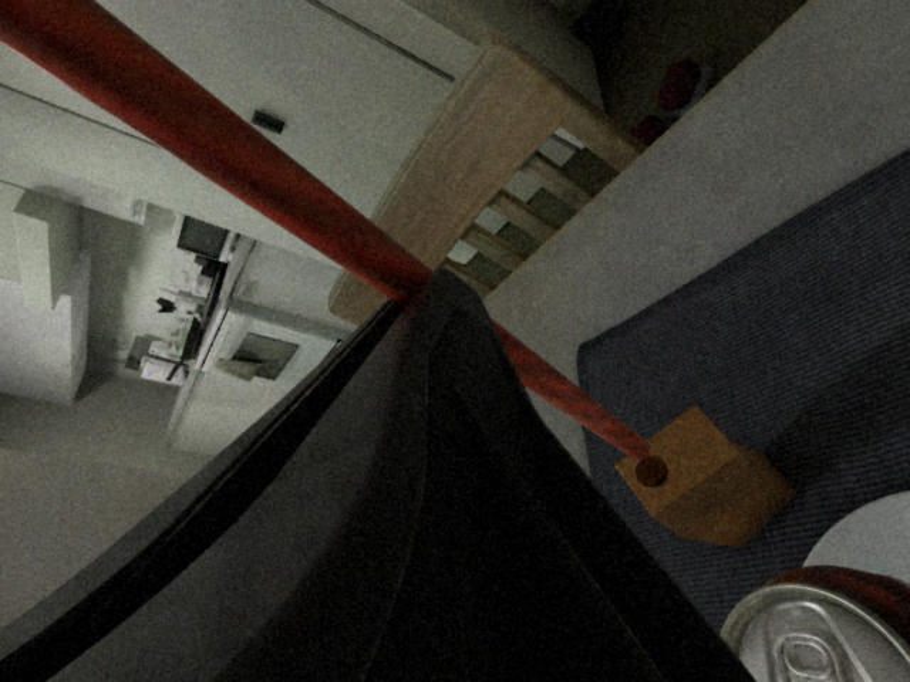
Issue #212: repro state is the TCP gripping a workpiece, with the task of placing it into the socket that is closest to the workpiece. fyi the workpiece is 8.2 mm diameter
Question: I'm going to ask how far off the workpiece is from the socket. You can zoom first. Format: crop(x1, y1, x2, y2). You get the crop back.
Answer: crop(590, 370, 740, 520)
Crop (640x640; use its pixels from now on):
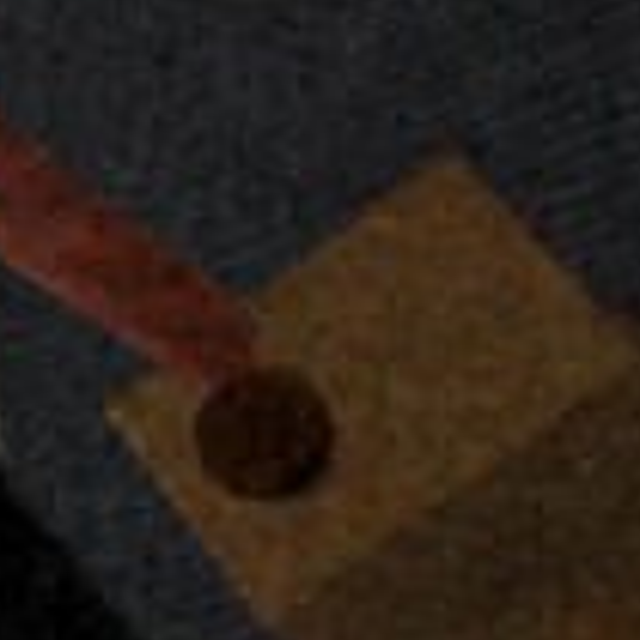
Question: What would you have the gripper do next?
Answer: Swing the workpiece's rear end 6° toward the top of the picture, pivoting on its leading end. Move the workpiece 0.005 m left and 0.002 m toward the top of the picture. Then guide it straight in.
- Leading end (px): (209, 339)
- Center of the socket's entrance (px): (262, 434)
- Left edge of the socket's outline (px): (194, 445)
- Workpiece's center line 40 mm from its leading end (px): (71, 239)
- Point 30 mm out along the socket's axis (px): (170, 351)
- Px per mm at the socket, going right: 9.9
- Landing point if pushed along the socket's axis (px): (320, 445)
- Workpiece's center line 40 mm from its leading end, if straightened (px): (53, 191)
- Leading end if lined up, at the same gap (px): (145, 329)
